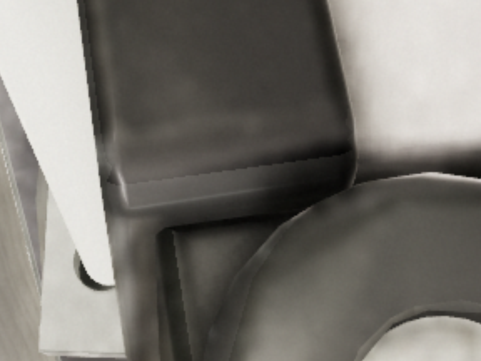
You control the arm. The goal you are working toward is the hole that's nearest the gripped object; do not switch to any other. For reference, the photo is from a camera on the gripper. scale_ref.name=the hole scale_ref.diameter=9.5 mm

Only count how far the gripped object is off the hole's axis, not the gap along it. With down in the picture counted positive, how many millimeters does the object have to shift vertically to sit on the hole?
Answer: -1 mm

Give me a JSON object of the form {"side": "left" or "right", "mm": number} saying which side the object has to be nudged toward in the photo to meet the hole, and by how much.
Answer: {"side": "left", "mm": 2}
